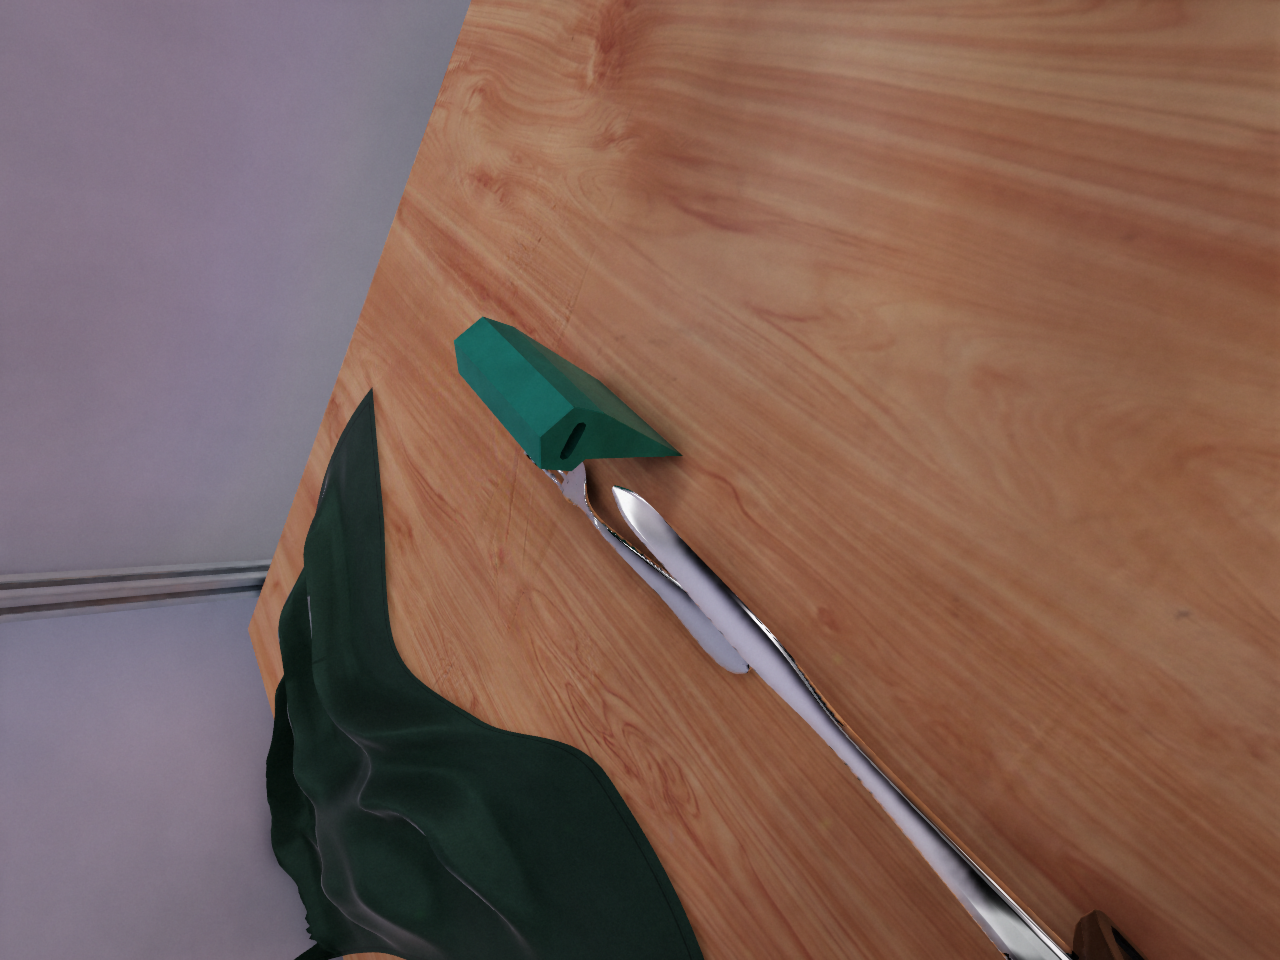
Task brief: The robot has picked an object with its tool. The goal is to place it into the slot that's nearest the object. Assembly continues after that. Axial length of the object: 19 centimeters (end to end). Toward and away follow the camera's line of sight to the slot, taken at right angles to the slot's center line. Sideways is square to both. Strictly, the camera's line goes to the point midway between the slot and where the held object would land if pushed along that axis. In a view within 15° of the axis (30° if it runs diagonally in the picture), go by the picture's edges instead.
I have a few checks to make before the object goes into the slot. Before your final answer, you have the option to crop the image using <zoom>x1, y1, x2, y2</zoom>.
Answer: <zoom>480, 330, 720, 570</zoom>
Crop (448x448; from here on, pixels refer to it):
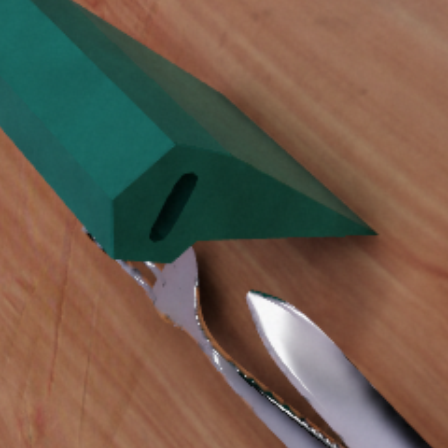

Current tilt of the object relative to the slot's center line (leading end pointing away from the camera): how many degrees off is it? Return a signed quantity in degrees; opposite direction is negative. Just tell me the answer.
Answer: 0

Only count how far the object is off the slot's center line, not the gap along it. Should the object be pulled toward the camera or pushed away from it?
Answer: pulled

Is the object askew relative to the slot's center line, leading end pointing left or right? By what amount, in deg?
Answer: right, 1°

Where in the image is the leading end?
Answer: [249, 294]

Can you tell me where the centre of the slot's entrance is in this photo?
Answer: [173, 207]

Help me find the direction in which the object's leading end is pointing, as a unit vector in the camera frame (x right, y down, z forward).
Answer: [-0.59, -0.62, 0.51]

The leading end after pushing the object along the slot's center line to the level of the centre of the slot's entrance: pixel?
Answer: [205, 247]

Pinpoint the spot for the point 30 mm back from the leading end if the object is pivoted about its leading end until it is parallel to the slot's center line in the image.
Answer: [355, 406]

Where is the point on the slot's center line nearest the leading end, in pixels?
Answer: [219, 256]
